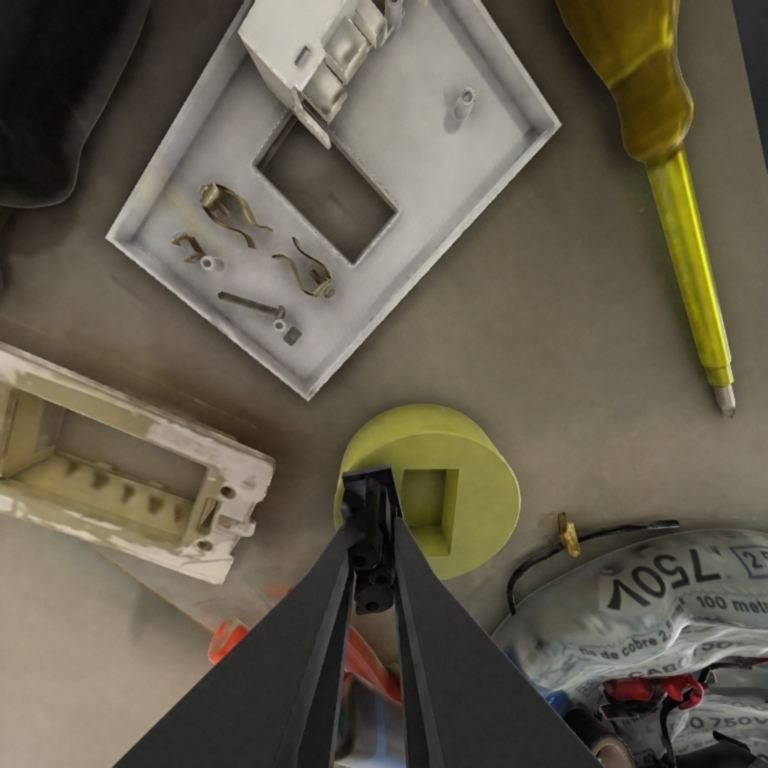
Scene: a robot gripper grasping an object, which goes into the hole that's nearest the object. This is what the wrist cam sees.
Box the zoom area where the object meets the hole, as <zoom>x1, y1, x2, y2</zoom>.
<zoom>220, 400, 470, 650</zoom>
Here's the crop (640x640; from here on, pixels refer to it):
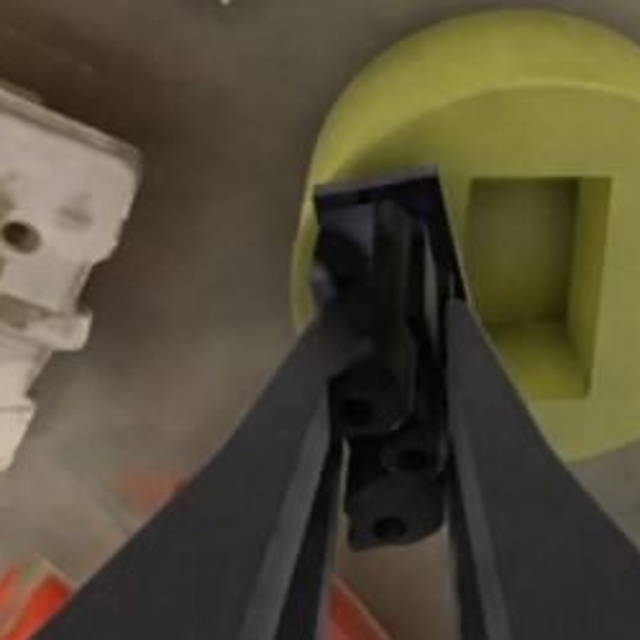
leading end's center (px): [403, 283]
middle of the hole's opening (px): [531, 295]
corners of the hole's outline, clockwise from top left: [466, 177], [614, 176], [588, 399], [457, 401]
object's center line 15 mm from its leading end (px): [403, 369]
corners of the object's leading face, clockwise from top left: [309, 184], [439, 160], [486, 371], [371, 391]
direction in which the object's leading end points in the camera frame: [-0.03, -0.33, 0.94]
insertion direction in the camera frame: [-0.03, -0.32, 0.95]
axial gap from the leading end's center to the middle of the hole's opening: 0.11 cm
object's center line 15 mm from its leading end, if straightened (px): [403, 368]
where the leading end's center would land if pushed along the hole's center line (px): [403, 277]

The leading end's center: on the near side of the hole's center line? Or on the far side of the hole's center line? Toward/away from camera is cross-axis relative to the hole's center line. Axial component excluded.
near side

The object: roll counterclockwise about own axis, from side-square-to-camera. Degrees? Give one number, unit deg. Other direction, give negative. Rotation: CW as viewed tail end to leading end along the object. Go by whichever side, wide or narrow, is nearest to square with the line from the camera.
11

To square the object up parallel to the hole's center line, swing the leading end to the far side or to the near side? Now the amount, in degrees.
far side, 1°

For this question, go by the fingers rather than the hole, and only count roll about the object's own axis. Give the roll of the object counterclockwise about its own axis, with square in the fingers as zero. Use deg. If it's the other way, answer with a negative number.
12

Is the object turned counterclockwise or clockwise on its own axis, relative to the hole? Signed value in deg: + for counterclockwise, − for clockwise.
12

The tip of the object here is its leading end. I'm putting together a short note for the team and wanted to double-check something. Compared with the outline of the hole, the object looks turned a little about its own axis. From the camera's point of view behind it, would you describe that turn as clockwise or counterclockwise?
Counterclockwise
